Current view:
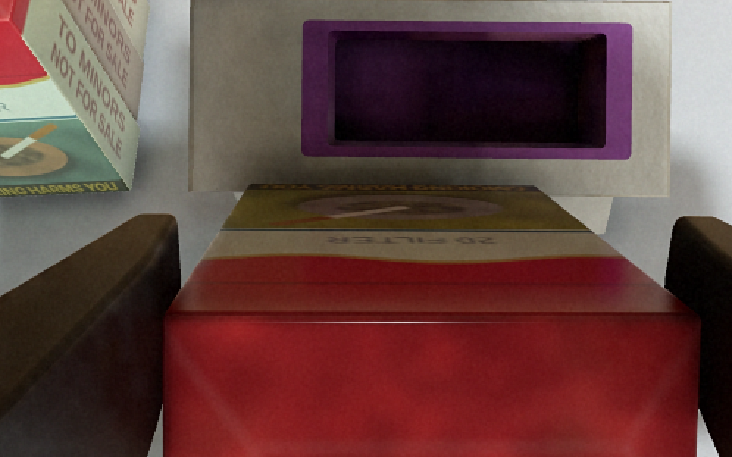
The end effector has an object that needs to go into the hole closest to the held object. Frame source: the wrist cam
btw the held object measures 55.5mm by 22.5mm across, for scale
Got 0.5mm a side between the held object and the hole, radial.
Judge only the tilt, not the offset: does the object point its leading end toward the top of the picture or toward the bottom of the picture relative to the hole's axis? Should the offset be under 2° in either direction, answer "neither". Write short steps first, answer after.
Leading end at (392, 241)
50 mm back along its center line: (409, 316)
If it were straight, that would be at (394, 293)
The difference has a component of 23.2 px toward the bottom of the picture
At about 7.09 px/mm, that's 23.2 / 7.09 = 3.3 mm
Its rear end leans asin(3.3 / 50) = 4° that way, so its leading end points toward the top of the picture
Answer: Up

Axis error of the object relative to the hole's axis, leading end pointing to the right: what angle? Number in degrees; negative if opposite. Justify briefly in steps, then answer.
Leading end at (392, 241)
50 mm back along its center line: (409, 316)
If it were straight, that would be at (394, 293)
The difference has a component of 14.6 px to the right
At about 7.1 px/mm, that's 14.6 / 7.1 = 2.1 mm
Its rear end leans asin(2.1 / 50) = 2° that way, so its leading end points to the left
Answer: -2

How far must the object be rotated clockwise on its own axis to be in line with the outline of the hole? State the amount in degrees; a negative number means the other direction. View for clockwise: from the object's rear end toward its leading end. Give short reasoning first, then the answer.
Across its leading end, its midline runs from (247, 240) to (535, 242)
Matched to the hole, that would run from (247, 241) to (536, 242)
So it's rolled about 0°
Answer: 0

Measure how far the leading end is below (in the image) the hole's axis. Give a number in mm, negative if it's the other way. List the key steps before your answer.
Leading end at (392, 241), hole at (466, 89)
Gap along the axis ≈ 10.5 mm
Pushed straight in, it lands at (392, 234)
Its miss has a component of 144.5 px toward the bottom of the picture
Scale that way ≈ 4.93 px/mm
Offset = 144.5 / 4.93 = 29.3 mm
Answer: 29.3
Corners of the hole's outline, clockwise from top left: (328, 30), (606, 33), (605, 148), (326, 146)
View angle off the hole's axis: 5°
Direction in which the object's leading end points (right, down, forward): [-0.03, -0.07, 1.00]
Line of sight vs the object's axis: 12°
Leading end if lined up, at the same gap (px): (471, 89)
